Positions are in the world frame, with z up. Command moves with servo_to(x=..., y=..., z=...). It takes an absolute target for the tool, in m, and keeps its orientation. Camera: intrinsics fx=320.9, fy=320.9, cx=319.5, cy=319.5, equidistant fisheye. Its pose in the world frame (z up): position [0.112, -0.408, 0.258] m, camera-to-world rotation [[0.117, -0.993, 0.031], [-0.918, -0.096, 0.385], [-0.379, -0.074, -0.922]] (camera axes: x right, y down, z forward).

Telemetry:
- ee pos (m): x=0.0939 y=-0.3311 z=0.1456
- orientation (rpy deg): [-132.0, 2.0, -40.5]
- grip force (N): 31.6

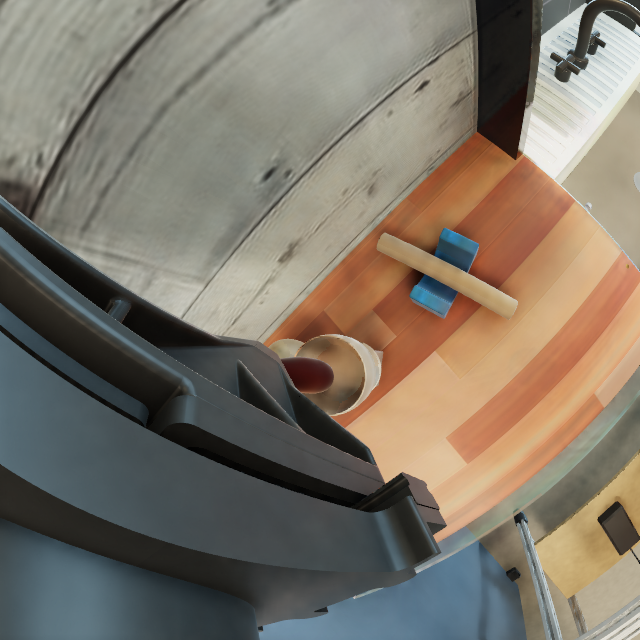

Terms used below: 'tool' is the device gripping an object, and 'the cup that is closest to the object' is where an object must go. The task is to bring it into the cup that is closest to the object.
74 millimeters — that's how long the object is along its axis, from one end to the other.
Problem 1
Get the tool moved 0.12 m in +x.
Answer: servo_to(x=0.2139, y=-0.3311, z=0.1456)
